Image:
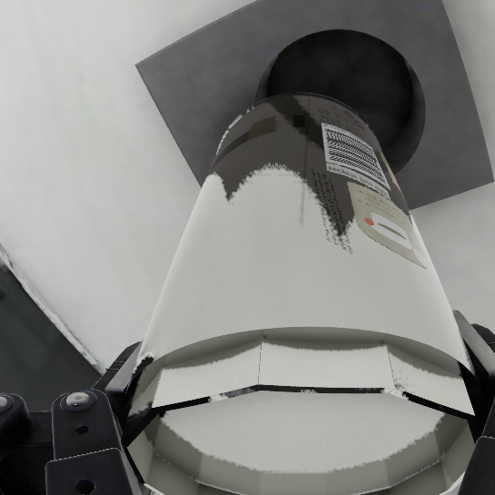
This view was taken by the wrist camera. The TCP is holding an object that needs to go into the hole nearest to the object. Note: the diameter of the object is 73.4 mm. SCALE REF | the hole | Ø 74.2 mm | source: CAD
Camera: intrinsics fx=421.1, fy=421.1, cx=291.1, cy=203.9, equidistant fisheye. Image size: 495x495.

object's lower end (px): (299, 174)
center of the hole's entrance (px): (339, 116)
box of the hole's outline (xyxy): [254, 29, 425, 193]
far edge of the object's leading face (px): (290, 244)
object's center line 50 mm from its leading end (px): (300, 241)
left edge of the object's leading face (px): (215, 167)
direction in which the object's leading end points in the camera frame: [0.01, -0.50, 0.87]
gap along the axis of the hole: 9 mm
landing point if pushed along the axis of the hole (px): (301, 166)

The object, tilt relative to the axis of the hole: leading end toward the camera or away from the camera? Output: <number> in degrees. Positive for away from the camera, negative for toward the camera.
-1

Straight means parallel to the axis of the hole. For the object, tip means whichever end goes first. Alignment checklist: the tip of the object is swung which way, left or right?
left

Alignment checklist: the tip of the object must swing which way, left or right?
right

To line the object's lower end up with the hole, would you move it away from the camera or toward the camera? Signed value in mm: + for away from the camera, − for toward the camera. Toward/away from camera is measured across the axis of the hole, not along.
-26

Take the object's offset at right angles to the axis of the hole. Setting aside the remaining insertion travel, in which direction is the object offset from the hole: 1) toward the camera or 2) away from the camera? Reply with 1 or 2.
2
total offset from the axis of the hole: 29 mm
